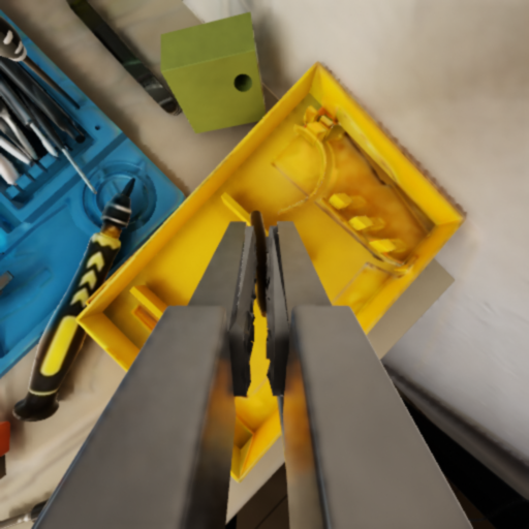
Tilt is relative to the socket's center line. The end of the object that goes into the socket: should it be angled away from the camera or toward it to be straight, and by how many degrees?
Toward the camera, 26°

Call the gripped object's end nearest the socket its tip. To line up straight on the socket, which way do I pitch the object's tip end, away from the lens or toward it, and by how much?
Toward the lens, 26°

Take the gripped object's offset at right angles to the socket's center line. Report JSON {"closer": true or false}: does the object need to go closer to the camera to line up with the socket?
{"closer": false}

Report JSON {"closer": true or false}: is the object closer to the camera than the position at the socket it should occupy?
{"closer": true}
